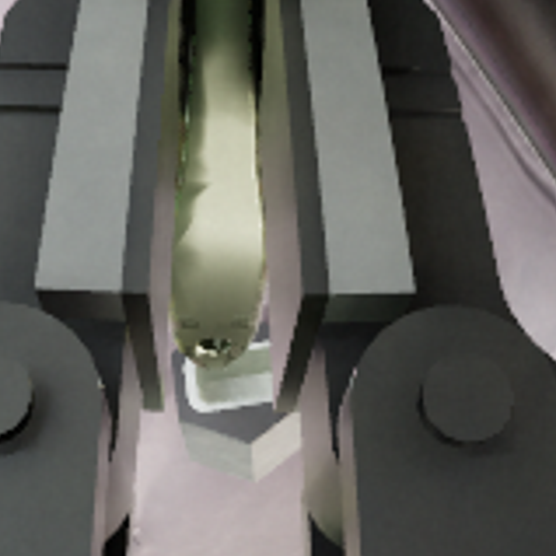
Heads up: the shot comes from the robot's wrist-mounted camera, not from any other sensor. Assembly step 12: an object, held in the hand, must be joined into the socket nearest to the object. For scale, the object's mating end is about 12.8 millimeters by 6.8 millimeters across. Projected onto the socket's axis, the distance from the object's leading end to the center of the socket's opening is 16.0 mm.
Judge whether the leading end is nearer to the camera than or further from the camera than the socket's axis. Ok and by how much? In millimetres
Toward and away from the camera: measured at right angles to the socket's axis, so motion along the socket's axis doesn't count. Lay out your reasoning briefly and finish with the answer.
Leading end at [212, 353], socket at [239, 375]
Gap along the axis ≈ 16.0 mm
Pushed straight in, it lands at [219, 392]
Its miss has a component of 13.7 px nearer to the camera
Scale that way ≈ 4.87 px/mm
Offset = 13.7 / 4.87 = 2.8 mm
Final answer: nearer, 2.8 mm
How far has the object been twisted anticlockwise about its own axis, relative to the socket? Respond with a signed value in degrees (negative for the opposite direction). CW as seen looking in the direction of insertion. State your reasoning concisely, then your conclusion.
Across its leading end, its midline runs from [193, 353] to [232, 353]
Matched to the socket, that would run from [193, 356] to [232, 351]
So it's rolled about 7° clockwise
Final answer: -7
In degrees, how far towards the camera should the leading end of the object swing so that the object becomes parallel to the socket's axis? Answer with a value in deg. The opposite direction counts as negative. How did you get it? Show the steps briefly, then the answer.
If it were straight, the object would be seen about 27° from end-on
It's seen about 23° from end-on
Its rear end leans 27 - 23 = 4° nearer to the camera, so its leading end points further from the camera
Final answer: 4
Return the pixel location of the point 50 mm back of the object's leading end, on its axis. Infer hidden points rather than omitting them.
[216, 183]
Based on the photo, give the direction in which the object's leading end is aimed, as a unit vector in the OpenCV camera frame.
[0.00, 0.62, 0.79]
